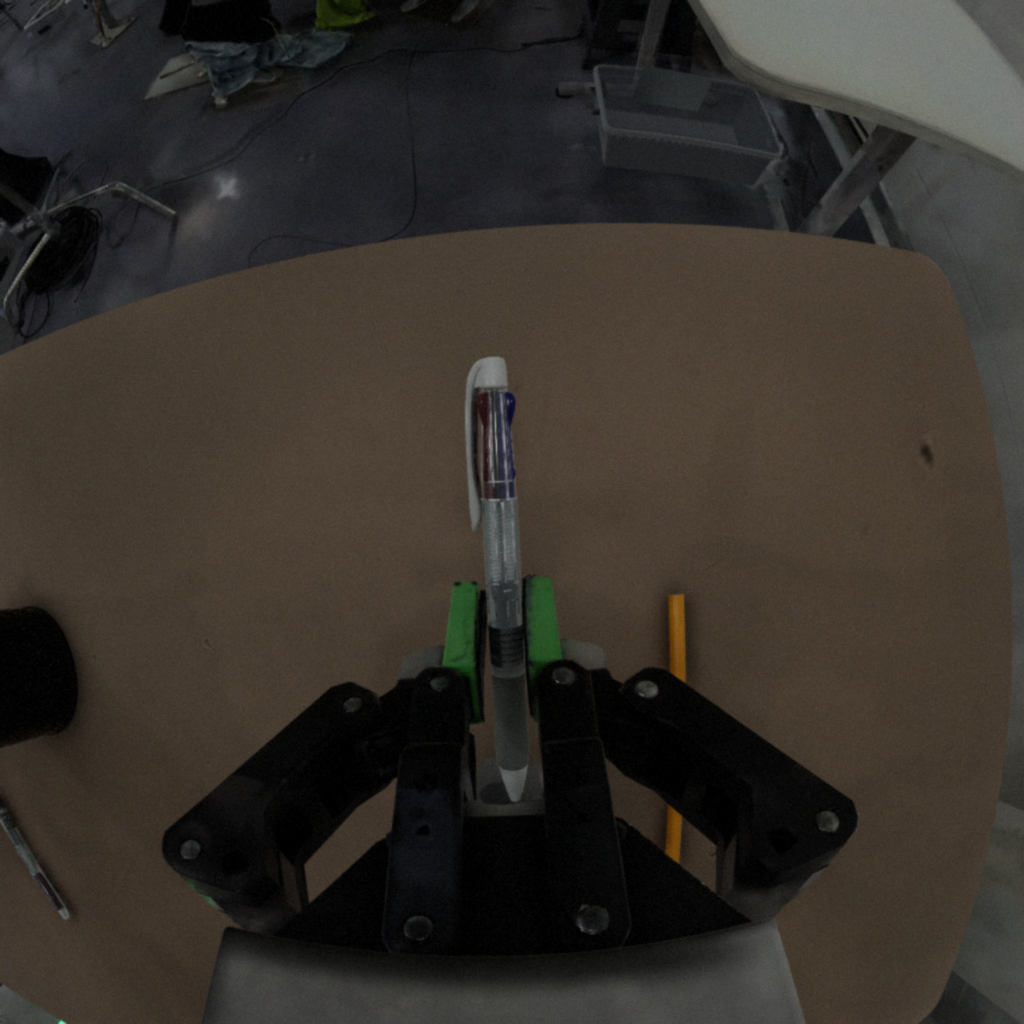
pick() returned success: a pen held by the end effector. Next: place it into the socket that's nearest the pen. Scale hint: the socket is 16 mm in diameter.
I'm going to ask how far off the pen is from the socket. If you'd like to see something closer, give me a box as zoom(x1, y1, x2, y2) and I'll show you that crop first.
zoom(440, 700, 580, 840)
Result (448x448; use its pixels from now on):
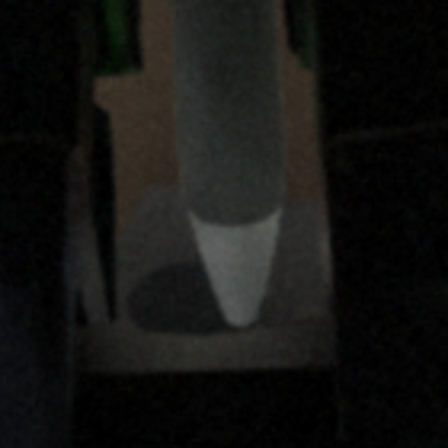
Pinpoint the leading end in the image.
(241, 318)
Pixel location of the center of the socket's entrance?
(198, 300)
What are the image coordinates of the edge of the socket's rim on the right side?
(271, 295)
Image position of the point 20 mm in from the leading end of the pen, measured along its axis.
(232, 169)
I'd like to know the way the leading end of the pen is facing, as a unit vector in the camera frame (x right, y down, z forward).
[0.05, 0.99, 0.12]
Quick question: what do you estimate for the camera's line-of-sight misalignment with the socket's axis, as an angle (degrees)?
53.8°
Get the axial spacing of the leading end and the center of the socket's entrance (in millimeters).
0 mm
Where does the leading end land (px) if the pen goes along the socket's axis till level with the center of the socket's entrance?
(241, 320)
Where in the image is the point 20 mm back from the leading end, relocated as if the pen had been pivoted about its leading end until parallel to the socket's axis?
(231, 167)
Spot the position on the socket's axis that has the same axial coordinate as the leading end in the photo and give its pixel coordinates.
(198, 297)
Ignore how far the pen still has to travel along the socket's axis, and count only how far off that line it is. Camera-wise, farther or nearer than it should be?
Nearer
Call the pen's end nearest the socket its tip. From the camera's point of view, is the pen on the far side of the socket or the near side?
The near side
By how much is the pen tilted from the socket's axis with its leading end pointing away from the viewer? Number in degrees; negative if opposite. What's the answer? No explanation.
1.4
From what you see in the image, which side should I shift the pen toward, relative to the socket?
The left
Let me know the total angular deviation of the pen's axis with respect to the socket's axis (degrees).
1.4°
